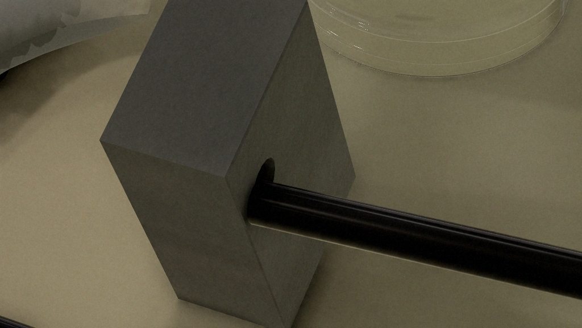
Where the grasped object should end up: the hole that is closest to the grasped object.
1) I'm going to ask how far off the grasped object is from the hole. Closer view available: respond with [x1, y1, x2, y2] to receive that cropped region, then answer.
[180, 50, 430, 300]
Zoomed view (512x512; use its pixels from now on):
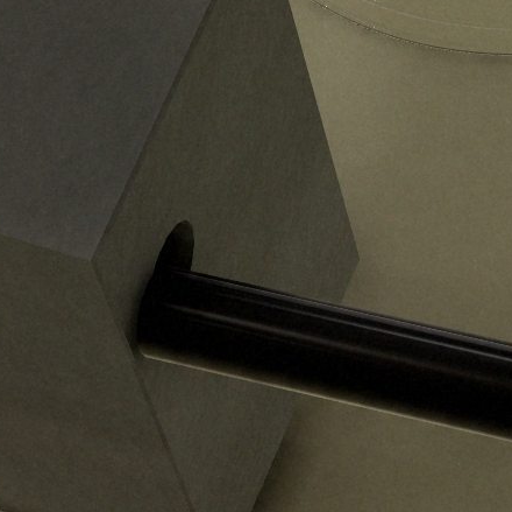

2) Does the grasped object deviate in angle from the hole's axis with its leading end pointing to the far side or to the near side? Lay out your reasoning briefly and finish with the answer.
If it were straight, the grasped object would be seen about 71° from end-on
It's seen about 69° from end-on
Its rear end leans 71 - 69 = 2° to the near side, so its leading end points to the far side
Final answer: Far side

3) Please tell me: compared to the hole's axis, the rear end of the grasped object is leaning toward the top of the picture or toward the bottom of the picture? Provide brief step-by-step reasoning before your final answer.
Leading end at (155,311)
30 mm back along its center line: (382,362)
If it were straight, that would be at (380,379)
The difference has a component of 16.2 px toward the top of the picture
At about 8.29 px/mm, that's 16.2 / 8.29 = 2.0 mm
Its rear end leans asin(2.0 / 30) = 4° that way, so its leading end points toward the bottom of the picture
Final answer: Up

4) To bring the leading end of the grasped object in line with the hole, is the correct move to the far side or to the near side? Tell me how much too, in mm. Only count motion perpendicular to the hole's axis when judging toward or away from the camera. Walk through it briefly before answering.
Leading end at (155,311), hole at (171,273)
Gap along the axis ≈ 0.9 mm
Pushed straight in, it lands at (149,309)
Its miss has a component of 10.8 px to the near side
Scale that way ≈ 2.58 px/mm
Offset = 10.8 / 2.58 = 4.2 mm
Final answer: 4.2 mm to the far side

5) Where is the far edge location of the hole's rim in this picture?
(188,279)

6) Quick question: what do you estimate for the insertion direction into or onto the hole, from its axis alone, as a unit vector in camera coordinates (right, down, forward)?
[-0.91, -0.27, 0.31]

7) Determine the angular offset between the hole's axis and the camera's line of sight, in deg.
71

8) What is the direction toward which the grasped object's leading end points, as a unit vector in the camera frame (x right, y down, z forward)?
[-0.92, -0.20, 0.34]
